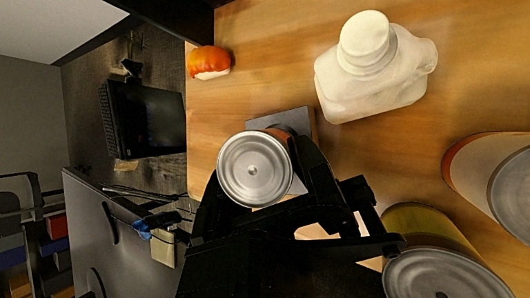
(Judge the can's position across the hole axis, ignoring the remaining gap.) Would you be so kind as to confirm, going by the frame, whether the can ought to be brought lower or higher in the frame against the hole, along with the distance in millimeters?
Higher, 2 mm

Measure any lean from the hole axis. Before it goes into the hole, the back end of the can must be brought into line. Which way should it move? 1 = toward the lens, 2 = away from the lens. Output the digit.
2

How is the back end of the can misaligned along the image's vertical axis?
Tilted down

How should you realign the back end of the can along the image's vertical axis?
Tilt it up

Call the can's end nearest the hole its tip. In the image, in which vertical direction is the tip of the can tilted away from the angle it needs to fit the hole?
Up
